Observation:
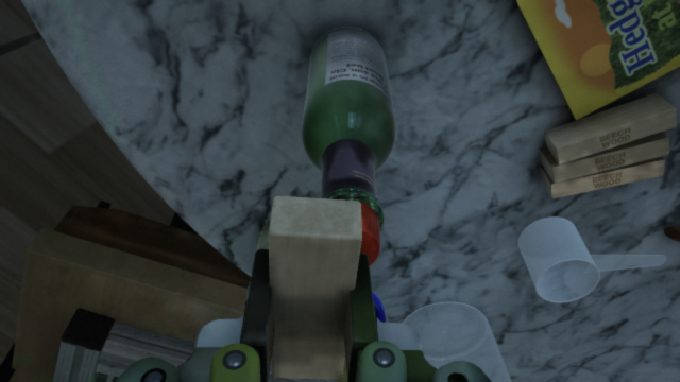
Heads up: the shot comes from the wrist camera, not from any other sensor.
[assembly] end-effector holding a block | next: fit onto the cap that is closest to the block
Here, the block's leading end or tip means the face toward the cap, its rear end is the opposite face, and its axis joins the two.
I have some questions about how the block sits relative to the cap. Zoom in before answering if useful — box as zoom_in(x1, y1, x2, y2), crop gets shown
zoom_in(110, 92, 400, 382)
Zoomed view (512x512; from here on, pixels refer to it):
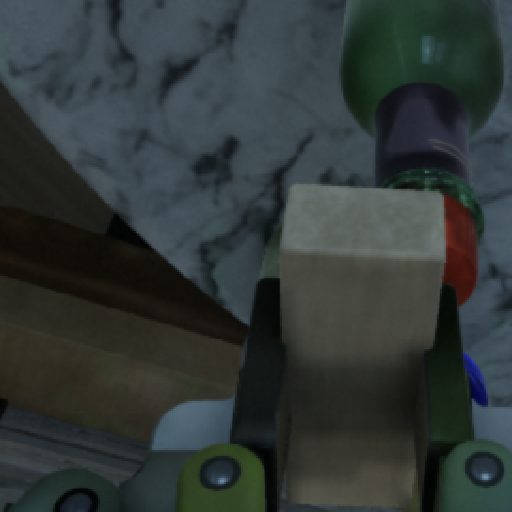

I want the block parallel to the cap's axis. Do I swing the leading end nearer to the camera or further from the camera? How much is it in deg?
Further, 5°

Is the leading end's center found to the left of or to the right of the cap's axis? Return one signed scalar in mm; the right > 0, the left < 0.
-13

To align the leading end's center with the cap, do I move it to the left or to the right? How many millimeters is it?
Right, 13 mm

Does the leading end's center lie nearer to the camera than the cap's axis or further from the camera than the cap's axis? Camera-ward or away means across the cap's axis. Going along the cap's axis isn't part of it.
Nearer

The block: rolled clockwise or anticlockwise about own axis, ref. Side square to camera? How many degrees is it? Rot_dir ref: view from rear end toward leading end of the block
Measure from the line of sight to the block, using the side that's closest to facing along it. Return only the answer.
Clockwise, 1°

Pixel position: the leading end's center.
(358, 329)

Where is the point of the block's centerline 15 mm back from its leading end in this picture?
(356, 396)

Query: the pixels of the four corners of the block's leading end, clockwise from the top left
(289, 180), (444, 187), (410, 441), (293, 437)

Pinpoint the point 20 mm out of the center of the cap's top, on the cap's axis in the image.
(426, 350)

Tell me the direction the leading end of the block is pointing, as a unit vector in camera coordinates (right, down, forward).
[-0.01, -0.67, 0.75]

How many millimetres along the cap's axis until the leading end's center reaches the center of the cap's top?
22 mm

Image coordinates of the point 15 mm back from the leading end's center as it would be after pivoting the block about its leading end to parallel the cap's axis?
(355, 392)

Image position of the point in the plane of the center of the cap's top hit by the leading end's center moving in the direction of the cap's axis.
(363, 251)
